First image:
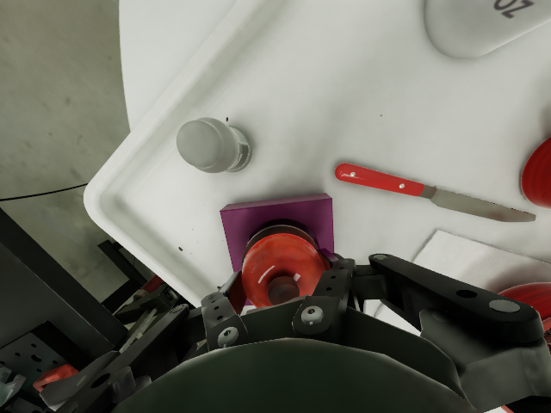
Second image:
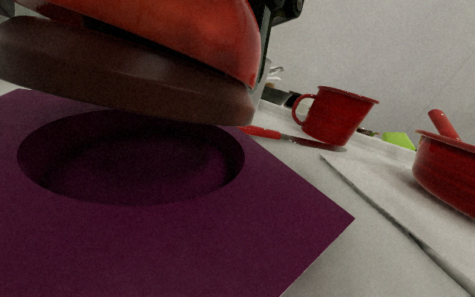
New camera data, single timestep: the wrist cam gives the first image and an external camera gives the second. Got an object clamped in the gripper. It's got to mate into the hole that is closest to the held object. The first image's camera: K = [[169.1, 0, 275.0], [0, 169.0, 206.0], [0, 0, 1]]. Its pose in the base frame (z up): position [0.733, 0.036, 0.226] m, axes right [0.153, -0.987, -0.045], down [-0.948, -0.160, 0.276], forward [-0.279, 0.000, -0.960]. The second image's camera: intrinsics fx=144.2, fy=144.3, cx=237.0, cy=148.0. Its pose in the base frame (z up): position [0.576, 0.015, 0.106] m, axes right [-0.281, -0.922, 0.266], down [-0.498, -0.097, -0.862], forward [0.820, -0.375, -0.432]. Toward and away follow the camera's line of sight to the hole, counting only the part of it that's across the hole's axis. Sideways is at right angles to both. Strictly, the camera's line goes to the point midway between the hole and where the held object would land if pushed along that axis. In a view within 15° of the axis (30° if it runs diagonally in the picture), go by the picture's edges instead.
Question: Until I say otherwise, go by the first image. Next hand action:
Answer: Swing the object's rear end 3.0 degrees left and 9.0 degrees farther from the camera, pivoting on its leading end. Then push it straight in.
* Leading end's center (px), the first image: [281, 262]
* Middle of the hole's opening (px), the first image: [282, 253]
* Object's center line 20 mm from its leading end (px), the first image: [282, 273]
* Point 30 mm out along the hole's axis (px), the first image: [282, 272]
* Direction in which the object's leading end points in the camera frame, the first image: [-0.01, -0.12, 0.99]
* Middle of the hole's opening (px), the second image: [165, 137]
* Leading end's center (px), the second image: [164, 101]
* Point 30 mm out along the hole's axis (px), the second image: [169, 62]
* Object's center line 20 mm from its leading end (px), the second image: [170, 44]
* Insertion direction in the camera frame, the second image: [-0.27, 0.86, 0.43]
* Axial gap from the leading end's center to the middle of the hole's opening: 15.9 mm
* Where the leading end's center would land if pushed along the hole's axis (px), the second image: [162, 137]
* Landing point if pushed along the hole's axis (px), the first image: [281, 253]
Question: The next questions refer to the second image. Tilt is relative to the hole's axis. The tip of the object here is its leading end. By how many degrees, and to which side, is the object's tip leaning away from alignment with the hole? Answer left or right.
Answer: 2.6 degrees, left
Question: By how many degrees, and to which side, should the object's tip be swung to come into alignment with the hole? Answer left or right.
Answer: 2.6 degrees, right
